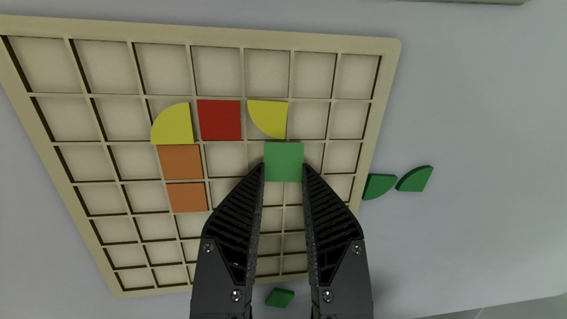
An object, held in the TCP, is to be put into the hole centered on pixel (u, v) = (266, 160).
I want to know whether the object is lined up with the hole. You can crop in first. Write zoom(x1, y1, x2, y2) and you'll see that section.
zoom(220, 90, 330, 200)
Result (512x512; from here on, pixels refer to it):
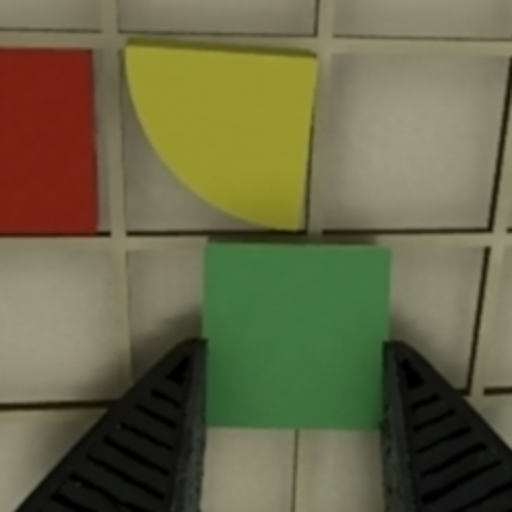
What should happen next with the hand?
Swing the object's tail end 4° right and 18° farther from the camera, pivoting on its leading end. Move the object 11.6 mm left and 2.9 mm farther from the camera. Then guide it straight in.
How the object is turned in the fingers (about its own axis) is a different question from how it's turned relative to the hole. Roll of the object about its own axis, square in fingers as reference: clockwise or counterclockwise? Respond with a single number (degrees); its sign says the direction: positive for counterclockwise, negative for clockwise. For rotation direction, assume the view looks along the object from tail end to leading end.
0
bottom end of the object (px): (295, 334)
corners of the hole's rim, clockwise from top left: (125, 248), (308, 247), (300, 403), (131, 408)
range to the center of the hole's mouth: 14.6 cm
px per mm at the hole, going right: 6.2
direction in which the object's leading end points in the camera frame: [0.00, -0.14, 0.99]
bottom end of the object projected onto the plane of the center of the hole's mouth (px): (284, 299)
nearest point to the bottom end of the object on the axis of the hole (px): (222, 367)
